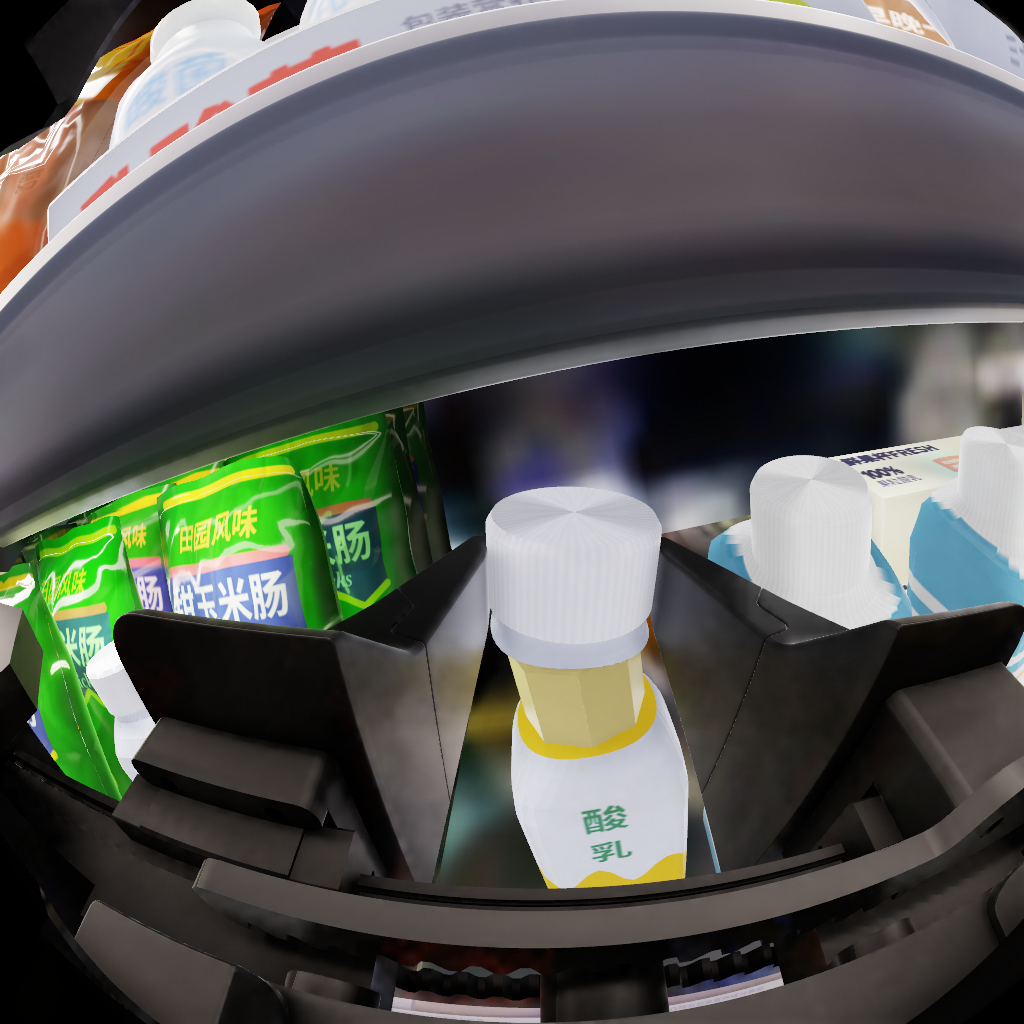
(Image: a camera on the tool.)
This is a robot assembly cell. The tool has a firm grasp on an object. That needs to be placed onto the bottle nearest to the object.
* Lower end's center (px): [569, 619]
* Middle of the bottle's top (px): [571, 635]
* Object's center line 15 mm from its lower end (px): [572, 561]
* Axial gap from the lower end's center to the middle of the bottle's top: 4.3 mm
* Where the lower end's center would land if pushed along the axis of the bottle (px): [572, 634]
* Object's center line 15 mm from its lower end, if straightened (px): [557, 562]

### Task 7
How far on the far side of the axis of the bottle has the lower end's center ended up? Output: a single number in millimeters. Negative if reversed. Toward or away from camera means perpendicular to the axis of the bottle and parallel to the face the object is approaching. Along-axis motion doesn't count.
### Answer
+0.1

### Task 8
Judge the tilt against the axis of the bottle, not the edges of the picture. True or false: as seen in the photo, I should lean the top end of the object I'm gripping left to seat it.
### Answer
True

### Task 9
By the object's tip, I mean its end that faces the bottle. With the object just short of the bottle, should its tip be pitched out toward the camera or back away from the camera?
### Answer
Out toward the camera
